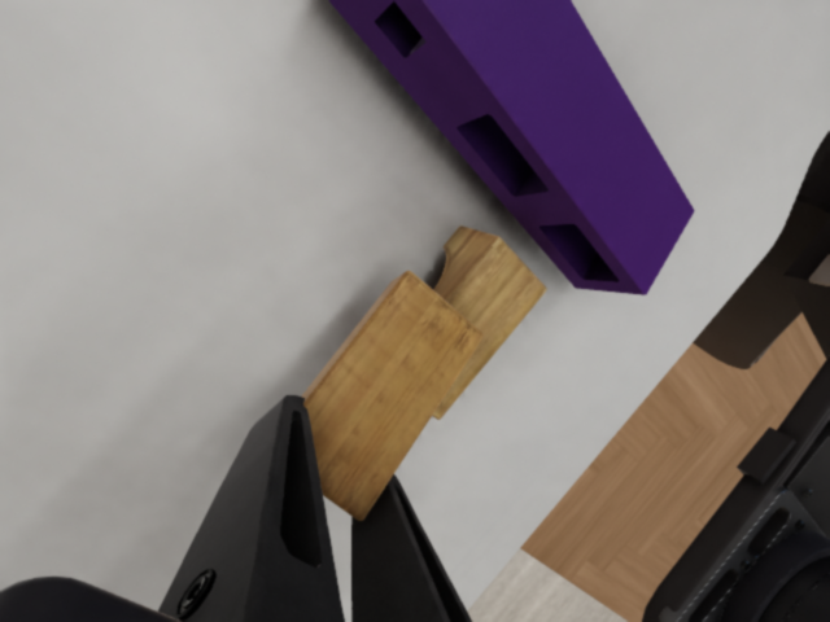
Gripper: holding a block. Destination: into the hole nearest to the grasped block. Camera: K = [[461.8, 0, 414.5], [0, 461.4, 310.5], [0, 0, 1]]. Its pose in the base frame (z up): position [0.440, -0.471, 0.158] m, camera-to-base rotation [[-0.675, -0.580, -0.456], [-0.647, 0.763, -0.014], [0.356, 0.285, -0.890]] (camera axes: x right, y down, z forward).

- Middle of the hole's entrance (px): (502, 159)
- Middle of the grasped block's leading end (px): (438, 306)
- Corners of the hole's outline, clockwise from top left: (455, 127), (489, 113), (550, 191), (513, 196)
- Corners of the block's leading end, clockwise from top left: (392, 279), (409, 267), (487, 334), (463, 339)
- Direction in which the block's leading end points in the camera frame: [0.56, -0.76, 0.32]
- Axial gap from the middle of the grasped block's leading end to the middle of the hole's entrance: 47.1 mm
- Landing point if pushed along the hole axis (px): (519, 186)
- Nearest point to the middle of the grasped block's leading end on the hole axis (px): (415, 283)
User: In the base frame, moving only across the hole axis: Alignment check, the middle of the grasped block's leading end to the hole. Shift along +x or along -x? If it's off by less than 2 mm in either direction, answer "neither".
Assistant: +x
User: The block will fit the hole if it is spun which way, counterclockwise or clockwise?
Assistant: clockwise
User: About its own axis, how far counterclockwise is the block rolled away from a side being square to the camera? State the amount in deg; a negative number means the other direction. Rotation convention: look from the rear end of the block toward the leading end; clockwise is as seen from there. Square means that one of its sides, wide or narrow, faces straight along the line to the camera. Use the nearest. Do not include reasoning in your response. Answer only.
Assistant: -13
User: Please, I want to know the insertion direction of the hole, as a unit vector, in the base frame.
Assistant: [0.00, -0.98, -0.21]
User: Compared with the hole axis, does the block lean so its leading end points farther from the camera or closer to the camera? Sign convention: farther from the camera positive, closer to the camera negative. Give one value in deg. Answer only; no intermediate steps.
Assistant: 7
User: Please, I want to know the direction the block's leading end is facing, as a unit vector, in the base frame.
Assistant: [-0.08, -0.95, -0.30]
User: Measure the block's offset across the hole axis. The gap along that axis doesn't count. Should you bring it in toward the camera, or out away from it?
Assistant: In toward the camera
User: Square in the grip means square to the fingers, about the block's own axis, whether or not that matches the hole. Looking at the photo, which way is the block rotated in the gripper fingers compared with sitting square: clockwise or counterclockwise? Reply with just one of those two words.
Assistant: counterclockwise
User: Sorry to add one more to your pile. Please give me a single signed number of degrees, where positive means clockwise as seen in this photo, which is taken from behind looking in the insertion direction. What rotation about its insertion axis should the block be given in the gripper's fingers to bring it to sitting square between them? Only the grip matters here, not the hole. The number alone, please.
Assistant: 16
